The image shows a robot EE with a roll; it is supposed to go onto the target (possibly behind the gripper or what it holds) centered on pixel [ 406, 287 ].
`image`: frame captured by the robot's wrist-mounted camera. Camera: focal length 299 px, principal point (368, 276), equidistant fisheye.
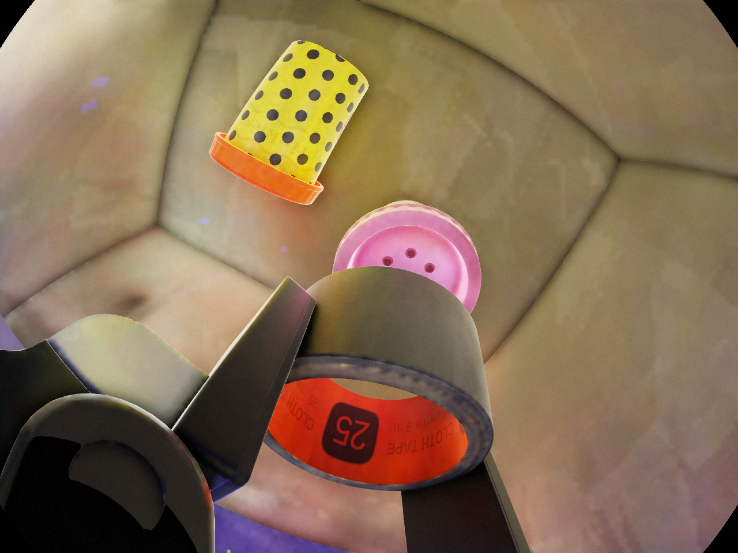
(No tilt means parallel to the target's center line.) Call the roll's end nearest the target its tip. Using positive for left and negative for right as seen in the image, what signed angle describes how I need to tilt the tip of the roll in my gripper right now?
3°

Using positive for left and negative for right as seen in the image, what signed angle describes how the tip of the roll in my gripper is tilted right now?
-3°

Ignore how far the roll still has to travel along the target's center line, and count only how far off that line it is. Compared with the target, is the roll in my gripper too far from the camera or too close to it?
It's too far from the camera.

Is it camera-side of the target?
No.

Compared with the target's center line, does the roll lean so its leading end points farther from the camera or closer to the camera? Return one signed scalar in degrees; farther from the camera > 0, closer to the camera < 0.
-4
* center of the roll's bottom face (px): (381, 351)
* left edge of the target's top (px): (331, 283)
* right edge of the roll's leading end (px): (476, 358)
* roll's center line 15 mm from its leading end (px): (370, 399)
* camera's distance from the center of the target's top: 9.7 cm
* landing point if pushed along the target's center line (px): (388, 291)
